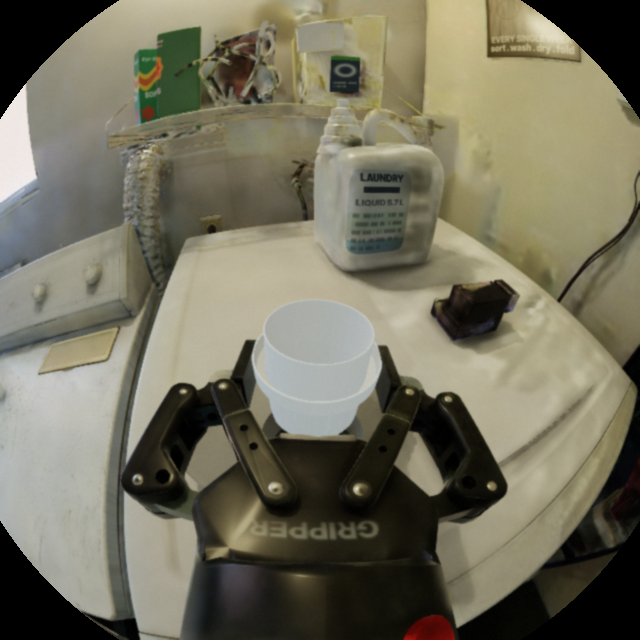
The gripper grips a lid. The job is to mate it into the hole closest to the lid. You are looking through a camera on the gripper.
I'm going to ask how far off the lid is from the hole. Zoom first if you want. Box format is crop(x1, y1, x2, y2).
crop(140, 230, 410, 500)
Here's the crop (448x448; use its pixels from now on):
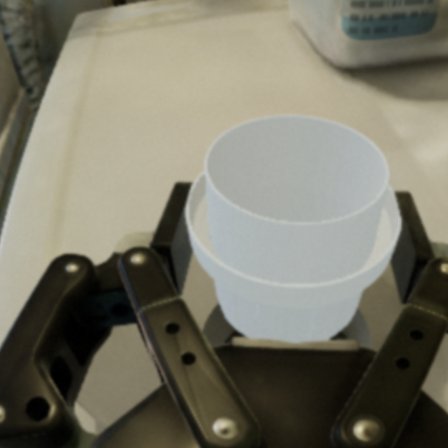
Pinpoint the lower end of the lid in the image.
(287, 289)
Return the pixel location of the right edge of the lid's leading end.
(357, 288)
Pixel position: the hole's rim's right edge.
(371, 338)
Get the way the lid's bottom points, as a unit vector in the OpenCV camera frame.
[-0.06, 0.83, 0.55]
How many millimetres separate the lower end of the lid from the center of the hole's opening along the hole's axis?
4.8 mm
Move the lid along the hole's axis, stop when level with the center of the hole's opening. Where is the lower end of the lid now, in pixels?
(288, 295)
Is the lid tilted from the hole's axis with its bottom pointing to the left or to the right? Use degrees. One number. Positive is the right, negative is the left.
-4
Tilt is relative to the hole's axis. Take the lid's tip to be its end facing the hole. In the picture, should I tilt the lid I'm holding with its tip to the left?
No
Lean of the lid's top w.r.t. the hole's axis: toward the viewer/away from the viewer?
Away
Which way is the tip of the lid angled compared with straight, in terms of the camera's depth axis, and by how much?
Toward the camera, 6°
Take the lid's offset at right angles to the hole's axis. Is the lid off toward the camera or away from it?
away
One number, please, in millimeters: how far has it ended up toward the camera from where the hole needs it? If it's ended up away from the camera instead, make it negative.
-22.8 mm
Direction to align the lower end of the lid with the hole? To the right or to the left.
Left
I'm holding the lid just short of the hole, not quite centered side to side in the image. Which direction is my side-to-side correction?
Leftward.
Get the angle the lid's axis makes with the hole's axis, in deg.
7°
